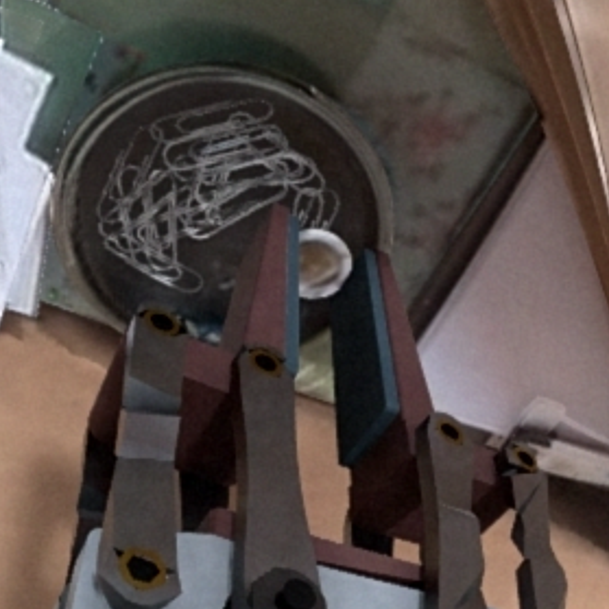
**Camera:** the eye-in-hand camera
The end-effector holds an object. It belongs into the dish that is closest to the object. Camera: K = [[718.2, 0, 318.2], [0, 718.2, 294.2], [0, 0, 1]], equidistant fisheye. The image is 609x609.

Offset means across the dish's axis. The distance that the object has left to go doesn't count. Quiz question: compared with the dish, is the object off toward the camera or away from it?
Away from it

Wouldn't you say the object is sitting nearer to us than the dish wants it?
No

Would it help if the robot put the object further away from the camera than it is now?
No

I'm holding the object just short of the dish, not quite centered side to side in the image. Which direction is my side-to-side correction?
Leftward.

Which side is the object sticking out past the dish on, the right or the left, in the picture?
right

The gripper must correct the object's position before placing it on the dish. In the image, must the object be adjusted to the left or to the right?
To the left
